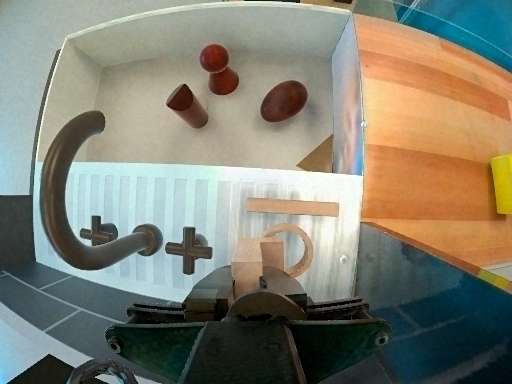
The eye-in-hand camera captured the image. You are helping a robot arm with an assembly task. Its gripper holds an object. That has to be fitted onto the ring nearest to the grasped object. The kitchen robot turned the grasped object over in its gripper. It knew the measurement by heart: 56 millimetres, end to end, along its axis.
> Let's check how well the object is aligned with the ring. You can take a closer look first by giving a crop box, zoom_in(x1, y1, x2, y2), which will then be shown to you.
zoom_in(180, 160, 360, 340)
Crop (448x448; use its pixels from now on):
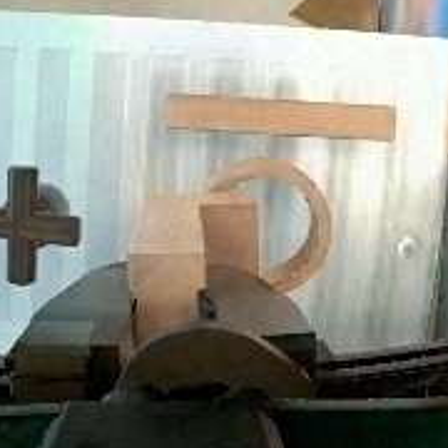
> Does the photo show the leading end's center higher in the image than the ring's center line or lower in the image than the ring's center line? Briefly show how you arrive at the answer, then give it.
Leading end at (199, 242), ring at (263, 232)
Gap along the axis ≈ 2.1 mm
Pushed straight on, it lands at (199, 240)
Its miss has a component of 7.8 px down in the image
Scale that way ≈ 3.4 px/mm
Offset = 7.8 / 3.4 = 2.3 mm
Answer: Lower
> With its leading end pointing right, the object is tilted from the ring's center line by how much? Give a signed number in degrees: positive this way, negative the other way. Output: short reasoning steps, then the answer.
Leading end at (199, 242)
30 mm back along its center line: (203, 276)
If it were straight, that would be at (195, 274)
The difference has a component of 8.4 px right
At about 4.33 px/mm, that's 8.4 / 4.33 = 1.9 mm
Its rear end leans asin(1.9 / 30) = 4° that way, so its leading end points left
Answer: -4
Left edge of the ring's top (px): (191, 232)
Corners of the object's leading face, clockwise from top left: (144, 194), (251, 190), (252, 286), (148, 290)
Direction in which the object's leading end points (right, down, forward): [-0.02, -0.01, 1.00]
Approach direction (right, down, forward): [0.05, 0.01, 1.00]
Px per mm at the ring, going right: 3.5
